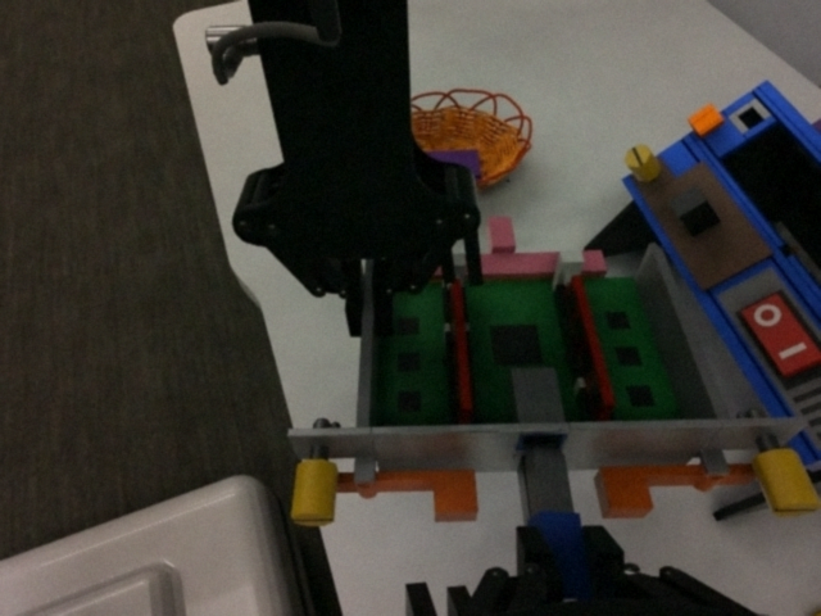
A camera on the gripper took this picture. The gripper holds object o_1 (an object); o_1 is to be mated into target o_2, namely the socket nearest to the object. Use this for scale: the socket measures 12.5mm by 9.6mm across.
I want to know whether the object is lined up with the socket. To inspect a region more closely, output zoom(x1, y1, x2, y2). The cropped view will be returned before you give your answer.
zoom(450, 420, 630, 600)
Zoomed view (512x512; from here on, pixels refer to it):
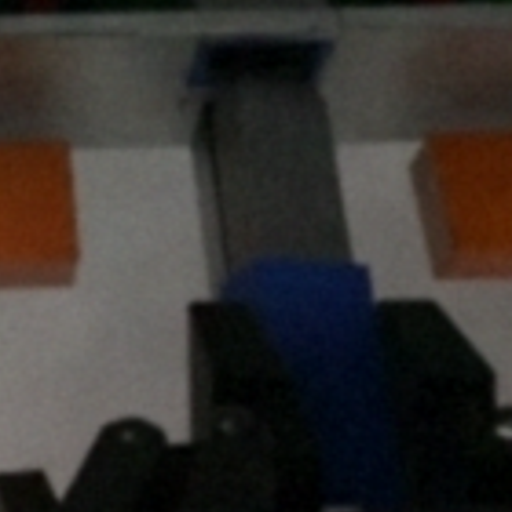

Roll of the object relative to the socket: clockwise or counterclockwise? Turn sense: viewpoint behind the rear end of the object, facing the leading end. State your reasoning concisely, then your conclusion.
Across its leading end, its midline runs from (224,85) to (305,92)
Matched to the socket, that would run from (221,89) to (308,88)
So it's rolled about 14° clockwise
Final answer: Clockwise

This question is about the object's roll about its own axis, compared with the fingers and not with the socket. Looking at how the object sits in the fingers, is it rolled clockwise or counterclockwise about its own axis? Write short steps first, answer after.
Across its leading end, its midline runs from (224,85) to (305,92)
Square in the fingers, that would run from (221,89) to (308,88)
So it's rolled about 14° clockwise
Final answer: Clockwise

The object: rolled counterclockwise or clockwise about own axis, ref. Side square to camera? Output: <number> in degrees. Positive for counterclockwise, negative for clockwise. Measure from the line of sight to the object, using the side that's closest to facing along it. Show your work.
Across its leading end, its midline runs from (224,85) to (305,92)
Square to the camera, that would run from (221,93) to (309,85)
So it's rolled about 26° clockwise
Final answer: -26

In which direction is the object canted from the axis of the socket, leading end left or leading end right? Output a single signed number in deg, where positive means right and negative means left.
1

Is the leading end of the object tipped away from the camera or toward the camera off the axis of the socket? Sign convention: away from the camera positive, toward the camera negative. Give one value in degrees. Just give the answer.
-2

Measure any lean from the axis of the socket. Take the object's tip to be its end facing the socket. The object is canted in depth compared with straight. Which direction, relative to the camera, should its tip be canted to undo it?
Away from the camera

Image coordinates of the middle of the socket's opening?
(260,64)

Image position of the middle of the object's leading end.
(265,89)

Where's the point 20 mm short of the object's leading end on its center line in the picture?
(288,248)

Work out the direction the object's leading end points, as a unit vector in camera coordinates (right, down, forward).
[0.00, -0.81, 0.59]

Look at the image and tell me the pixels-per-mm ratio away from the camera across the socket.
3.2

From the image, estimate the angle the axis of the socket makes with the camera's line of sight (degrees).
66

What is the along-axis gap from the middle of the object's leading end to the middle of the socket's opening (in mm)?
3.3

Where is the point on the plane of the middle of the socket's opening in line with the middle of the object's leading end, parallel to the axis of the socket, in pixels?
(261,65)

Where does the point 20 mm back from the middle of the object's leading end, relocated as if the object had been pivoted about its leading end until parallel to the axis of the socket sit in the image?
(290,245)
